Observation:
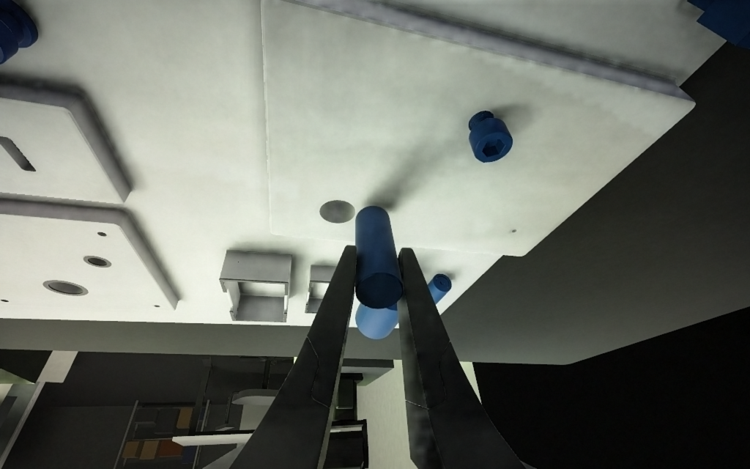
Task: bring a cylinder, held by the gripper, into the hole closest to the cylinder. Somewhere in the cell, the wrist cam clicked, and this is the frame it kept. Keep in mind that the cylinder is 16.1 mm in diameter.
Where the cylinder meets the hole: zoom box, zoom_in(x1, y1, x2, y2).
zoom_in(290, 170, 490, 370)
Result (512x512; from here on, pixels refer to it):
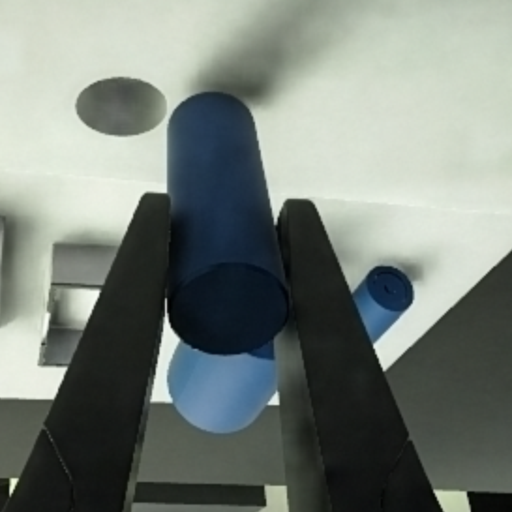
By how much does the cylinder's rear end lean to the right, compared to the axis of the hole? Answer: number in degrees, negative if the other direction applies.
-1
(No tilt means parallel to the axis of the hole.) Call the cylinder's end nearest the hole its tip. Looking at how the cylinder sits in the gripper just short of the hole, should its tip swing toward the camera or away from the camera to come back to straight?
Its tip should swing 23° toward the camera.
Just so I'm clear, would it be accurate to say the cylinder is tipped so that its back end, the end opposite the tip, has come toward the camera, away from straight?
Yes
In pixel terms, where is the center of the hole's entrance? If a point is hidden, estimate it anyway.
(122, 108)
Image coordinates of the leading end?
(211, 130)
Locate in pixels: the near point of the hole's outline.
(119, 77)
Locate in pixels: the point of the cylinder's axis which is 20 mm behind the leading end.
(217, 190)
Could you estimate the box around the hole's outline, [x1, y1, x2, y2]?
[76, 77, 167, 136]
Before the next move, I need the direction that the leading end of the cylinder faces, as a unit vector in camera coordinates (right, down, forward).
[-0.05, -0.52, 0.85]
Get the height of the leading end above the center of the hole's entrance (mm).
5.8 mm
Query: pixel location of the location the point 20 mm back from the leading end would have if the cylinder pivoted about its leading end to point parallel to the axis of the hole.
(217, 223)
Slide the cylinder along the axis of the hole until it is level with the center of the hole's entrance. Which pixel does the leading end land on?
(209, 105)
